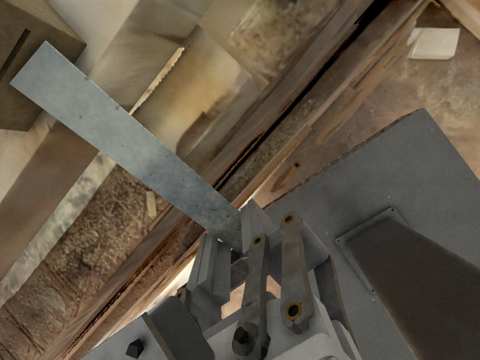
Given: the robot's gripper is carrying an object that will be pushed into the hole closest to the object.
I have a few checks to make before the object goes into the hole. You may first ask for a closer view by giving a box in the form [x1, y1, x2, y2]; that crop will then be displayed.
[0, 0, 220, 220]
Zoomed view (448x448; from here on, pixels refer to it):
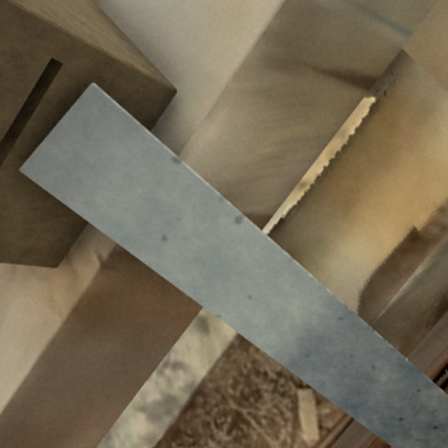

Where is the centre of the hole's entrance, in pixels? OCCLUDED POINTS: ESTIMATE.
[25, 114]

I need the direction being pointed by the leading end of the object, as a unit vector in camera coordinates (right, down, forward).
[-0.62, -0.61, -0.50]

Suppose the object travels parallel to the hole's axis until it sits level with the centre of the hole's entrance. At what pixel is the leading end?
[47, 118]

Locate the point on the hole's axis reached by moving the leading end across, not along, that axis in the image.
[33, 123]

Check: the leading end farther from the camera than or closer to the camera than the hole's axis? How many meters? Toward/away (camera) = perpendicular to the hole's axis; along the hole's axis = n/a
farther, 0.003 m

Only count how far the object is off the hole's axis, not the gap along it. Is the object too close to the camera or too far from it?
Too far

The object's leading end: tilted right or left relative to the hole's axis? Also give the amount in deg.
left, 12.5 degrees

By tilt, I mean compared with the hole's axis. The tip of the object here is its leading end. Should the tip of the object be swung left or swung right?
It should be swung right.

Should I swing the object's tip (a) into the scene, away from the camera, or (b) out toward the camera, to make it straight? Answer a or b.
a

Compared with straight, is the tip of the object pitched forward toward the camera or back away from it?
The tip is pitched forward toward the camera.

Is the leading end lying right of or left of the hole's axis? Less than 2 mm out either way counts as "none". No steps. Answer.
right
